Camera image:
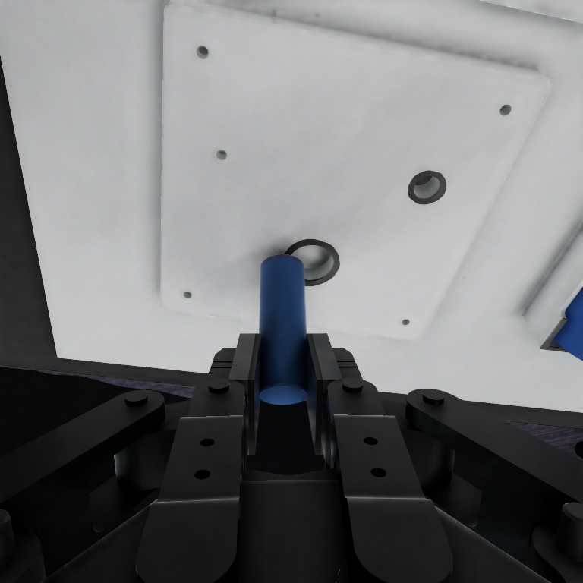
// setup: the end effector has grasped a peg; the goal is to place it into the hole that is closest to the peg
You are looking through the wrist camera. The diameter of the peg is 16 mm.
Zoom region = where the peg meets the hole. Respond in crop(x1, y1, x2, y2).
crop(140, 220, 370, 450)
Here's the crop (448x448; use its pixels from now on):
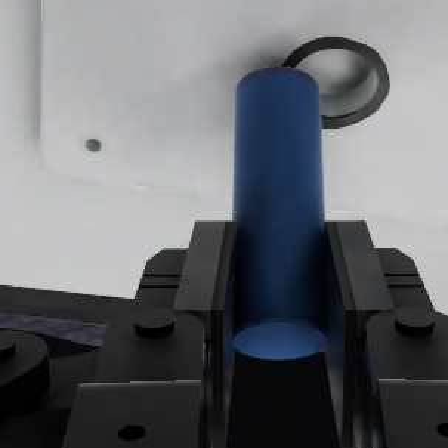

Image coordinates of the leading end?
[277, 91]

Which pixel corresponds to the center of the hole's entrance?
[333, 85]

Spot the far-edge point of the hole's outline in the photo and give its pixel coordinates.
[334, 119]

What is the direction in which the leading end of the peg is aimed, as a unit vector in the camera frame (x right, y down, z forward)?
[-0.02, -0.83, 0.56]

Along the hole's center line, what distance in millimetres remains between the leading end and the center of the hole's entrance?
4.0 mm

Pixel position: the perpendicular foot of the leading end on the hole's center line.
[334, 98]

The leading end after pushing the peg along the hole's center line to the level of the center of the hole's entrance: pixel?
[277, 78]

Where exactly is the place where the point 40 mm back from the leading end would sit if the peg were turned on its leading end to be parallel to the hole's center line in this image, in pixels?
[278, 248]

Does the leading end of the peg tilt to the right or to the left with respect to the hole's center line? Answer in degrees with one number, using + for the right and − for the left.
0

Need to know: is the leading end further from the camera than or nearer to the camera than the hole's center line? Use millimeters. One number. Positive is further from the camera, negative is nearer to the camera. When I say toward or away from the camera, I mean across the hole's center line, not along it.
-2.2

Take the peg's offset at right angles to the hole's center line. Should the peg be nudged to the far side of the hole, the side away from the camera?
Yes

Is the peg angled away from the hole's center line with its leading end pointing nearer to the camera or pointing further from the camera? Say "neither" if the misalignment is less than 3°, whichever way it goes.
nearer

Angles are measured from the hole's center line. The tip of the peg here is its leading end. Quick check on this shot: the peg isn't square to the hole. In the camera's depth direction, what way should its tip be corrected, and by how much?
Away from the camera, 15°
